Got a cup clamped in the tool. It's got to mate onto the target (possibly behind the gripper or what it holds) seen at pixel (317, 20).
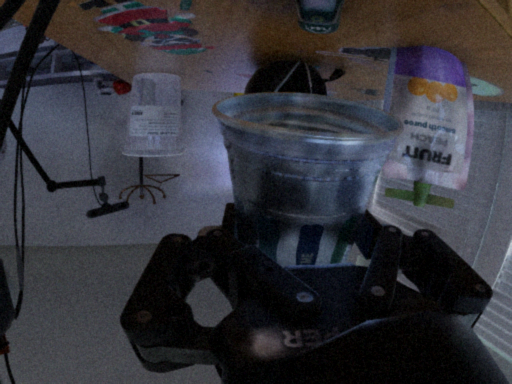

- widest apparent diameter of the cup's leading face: 193 px
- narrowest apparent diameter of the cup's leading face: 38 px
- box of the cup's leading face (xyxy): [212, 91, 404, 135]
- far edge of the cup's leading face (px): (310, 93)
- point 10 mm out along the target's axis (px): (316, 36)
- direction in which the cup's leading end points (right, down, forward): [0.02, -0.86, -0.51]
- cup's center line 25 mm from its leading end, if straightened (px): (304, 153)
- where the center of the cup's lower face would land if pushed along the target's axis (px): (314, 19)
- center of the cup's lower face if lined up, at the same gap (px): (312, 105)
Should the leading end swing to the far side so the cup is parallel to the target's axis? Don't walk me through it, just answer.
yes
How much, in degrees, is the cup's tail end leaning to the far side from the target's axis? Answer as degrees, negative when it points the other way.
15.8
